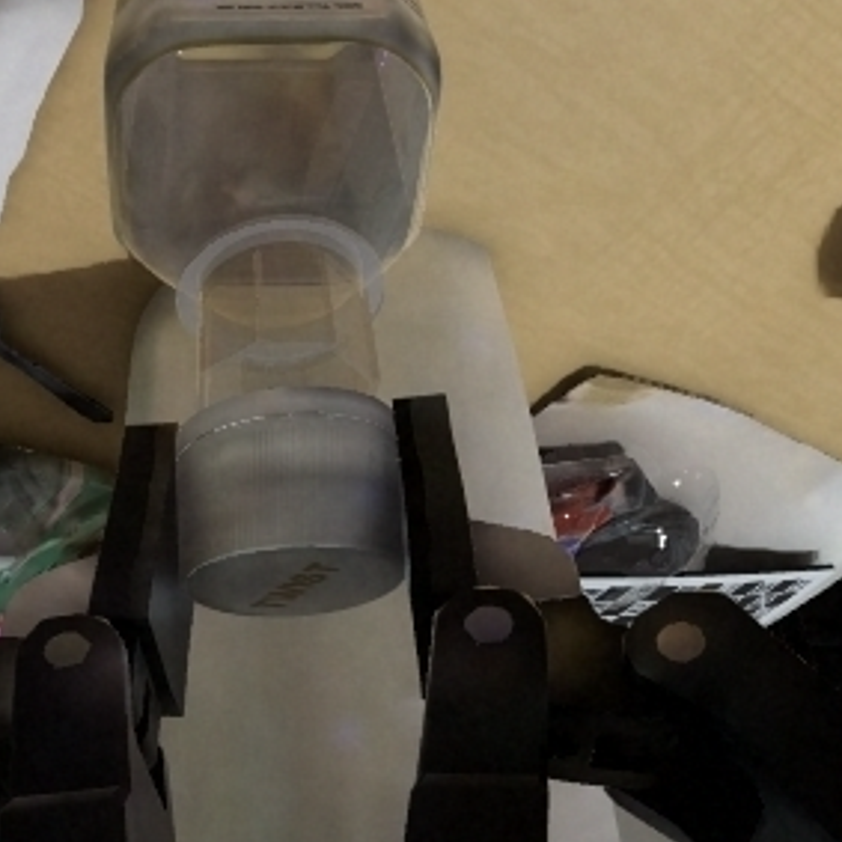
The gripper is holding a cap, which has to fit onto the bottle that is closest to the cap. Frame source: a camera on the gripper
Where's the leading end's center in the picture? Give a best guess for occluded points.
(287, 441)
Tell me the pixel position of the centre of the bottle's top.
(286, 400)
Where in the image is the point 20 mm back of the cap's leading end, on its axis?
(295, 575)
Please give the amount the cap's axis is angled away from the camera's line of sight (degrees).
63°
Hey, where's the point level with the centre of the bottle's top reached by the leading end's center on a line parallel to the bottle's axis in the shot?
(285, 415)
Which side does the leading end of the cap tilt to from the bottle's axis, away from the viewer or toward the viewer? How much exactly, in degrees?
toward, 10°
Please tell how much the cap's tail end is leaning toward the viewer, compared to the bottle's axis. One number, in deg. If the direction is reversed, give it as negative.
-10
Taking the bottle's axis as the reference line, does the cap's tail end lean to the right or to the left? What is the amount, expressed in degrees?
0°
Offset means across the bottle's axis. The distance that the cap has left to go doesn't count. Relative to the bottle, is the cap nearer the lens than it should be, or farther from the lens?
Farther
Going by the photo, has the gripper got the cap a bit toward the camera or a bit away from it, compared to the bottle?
A bit away from the camera, 3.5 mm.
